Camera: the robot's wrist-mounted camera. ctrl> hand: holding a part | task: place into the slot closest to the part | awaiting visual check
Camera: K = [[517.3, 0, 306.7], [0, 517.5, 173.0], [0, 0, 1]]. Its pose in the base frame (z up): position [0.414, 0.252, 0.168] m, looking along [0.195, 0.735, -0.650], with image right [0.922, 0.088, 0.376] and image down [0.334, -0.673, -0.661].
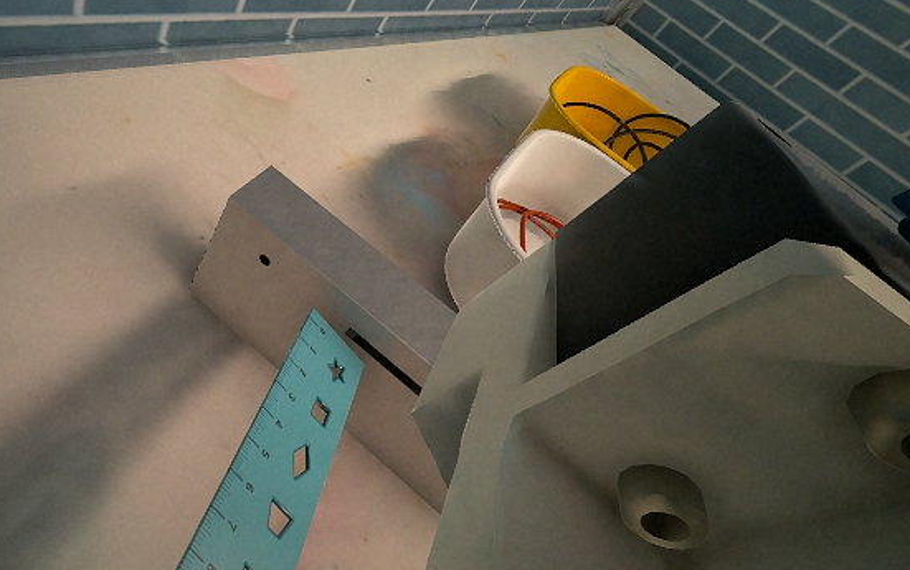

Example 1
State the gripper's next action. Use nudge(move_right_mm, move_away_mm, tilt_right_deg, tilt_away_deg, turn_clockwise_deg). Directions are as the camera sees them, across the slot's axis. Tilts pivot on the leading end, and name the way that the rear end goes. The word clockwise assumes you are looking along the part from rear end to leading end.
nudge(20.9, 0.9, -9, 7, -19)
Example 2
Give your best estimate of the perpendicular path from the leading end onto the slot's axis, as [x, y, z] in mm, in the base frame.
[18.3, -9.8, 2.1]
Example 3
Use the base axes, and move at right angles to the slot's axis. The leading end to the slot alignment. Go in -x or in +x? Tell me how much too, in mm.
+x, 18 mm
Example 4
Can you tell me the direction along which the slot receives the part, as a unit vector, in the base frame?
[0.47, 0.88, 0.00]
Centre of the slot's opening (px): (389, 366)
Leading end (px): (338, 336)
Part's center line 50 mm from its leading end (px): (287, 456)
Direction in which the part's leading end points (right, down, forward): [0.34, -0.42, 0.84]
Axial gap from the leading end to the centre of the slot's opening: 3 mm
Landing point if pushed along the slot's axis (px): (342, 330)
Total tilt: 11 deg
